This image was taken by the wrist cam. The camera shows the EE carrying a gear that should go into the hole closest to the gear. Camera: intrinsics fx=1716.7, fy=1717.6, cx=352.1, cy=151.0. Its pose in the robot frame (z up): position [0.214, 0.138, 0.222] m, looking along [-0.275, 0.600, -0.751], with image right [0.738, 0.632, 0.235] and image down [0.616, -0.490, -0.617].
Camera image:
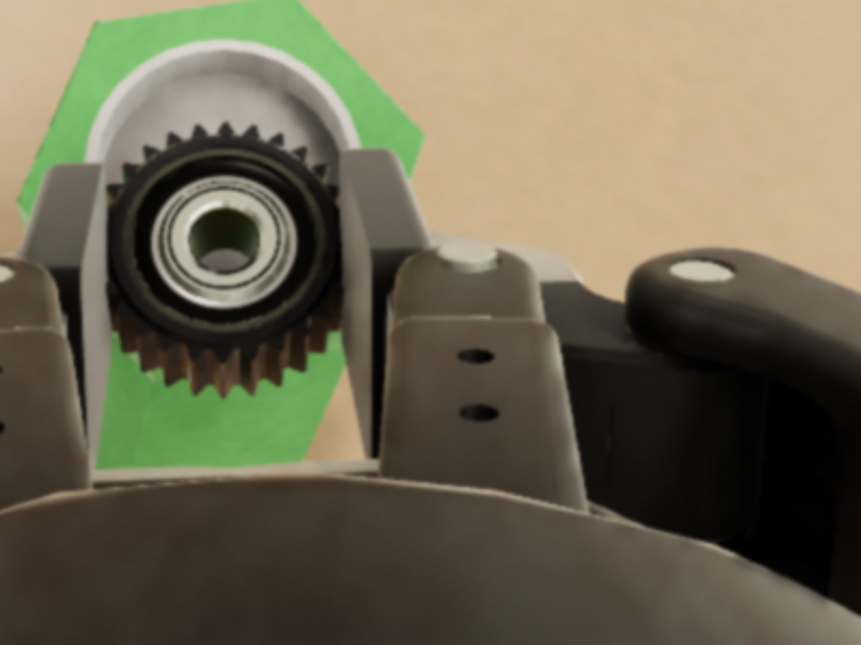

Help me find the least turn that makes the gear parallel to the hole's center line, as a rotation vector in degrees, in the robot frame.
[4, 5, 1]
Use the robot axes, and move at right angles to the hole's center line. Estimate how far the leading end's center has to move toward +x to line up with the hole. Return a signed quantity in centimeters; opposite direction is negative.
-1.22
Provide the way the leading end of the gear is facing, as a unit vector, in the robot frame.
[0.00, 0.27, -0.96]
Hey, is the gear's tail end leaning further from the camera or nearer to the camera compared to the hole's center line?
Further
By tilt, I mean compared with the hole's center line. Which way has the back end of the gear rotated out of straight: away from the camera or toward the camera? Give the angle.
Away from the camera, 7°
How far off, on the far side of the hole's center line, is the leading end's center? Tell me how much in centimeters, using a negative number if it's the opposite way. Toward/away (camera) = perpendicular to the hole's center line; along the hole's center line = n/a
-1.77
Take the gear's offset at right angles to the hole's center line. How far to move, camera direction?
17.7 mm away from the camera.
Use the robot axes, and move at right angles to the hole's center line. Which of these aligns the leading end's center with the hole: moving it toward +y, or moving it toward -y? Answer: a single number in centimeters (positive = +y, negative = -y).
1.16
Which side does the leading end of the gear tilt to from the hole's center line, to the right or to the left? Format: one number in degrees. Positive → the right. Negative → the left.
1
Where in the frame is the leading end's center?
(225, 281)
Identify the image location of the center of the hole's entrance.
(224, 165)
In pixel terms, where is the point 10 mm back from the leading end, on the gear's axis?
(224, 244)
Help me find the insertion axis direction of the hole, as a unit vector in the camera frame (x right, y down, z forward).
[-0.08, 0.36, 0.93]
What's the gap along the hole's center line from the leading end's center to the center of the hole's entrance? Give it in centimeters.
0.97 cm
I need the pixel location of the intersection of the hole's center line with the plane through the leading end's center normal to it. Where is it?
(225, 136)
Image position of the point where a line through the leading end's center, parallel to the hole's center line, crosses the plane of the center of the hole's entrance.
(224, 304)
